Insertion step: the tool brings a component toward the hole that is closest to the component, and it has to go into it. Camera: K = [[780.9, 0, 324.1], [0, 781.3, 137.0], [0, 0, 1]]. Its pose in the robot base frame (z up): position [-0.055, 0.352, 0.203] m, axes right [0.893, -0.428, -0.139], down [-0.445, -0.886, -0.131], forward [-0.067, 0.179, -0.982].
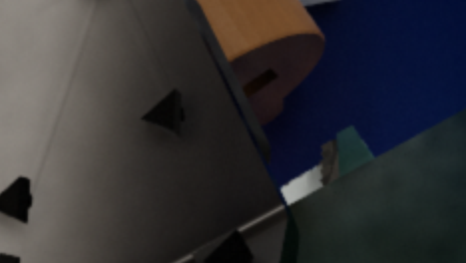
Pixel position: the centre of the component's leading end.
(299, 180)
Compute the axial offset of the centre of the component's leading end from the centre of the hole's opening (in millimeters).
23 mm
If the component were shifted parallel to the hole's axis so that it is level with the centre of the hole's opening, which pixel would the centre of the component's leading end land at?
(247, 99)
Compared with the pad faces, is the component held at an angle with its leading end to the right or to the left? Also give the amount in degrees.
Can't tell exactly from this view: probably between 25.0° left and 5.0° right. A closer look or another angle would help.
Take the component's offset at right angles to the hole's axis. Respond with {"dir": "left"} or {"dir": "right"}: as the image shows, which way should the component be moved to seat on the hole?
{"dir": "left"}
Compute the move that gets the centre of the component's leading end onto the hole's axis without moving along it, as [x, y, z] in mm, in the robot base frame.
[-1.6, -0.2, 5.4]
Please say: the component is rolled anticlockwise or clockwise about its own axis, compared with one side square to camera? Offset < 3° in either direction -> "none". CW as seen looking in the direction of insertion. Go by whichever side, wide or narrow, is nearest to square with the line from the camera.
Anticlockwise
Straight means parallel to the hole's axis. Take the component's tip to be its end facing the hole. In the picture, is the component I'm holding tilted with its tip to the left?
No
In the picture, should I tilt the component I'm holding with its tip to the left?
Yes
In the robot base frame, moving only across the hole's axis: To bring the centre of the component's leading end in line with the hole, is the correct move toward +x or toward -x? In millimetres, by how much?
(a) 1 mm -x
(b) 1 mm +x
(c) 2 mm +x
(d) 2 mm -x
d
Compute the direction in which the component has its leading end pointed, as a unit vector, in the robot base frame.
[-0.05, 0.99, -0.13]
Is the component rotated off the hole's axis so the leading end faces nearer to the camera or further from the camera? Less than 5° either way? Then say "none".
Further
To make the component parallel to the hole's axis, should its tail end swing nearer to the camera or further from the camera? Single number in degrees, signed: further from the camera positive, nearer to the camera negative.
7.1
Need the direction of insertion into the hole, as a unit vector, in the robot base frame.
[-0.13, 0.99, 0.00]
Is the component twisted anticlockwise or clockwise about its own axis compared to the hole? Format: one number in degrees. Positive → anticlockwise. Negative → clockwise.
1.6
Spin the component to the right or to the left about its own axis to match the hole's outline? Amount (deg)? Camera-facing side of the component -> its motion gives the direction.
Right, 1.6°
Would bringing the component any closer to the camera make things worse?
No
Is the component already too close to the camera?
No
